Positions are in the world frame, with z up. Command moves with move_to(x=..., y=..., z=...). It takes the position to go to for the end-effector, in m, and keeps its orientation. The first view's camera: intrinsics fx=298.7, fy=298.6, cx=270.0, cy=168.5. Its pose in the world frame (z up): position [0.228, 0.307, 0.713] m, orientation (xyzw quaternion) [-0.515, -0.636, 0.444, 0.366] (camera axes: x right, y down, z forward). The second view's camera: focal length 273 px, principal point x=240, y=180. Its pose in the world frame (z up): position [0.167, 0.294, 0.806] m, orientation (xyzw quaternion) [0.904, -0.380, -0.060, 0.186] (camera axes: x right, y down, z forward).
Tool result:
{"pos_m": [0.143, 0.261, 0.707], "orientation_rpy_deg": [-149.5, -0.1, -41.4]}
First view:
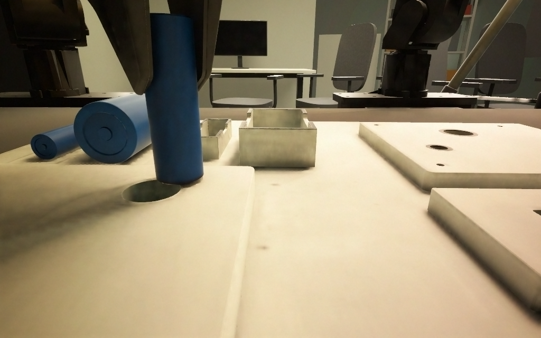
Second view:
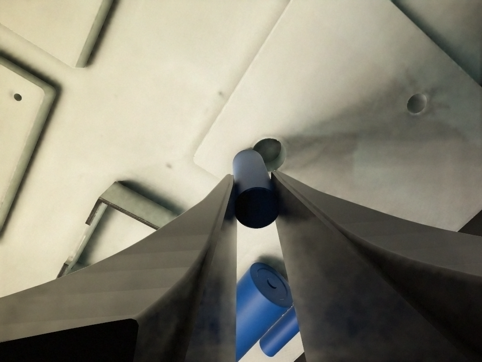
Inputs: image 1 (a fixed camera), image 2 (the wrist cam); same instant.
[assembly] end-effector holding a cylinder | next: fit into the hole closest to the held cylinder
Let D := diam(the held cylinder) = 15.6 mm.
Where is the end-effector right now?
[0.143, 0.261, 0.707]
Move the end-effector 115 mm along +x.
move_to(x=0.258, y=0.261, z=0.707)
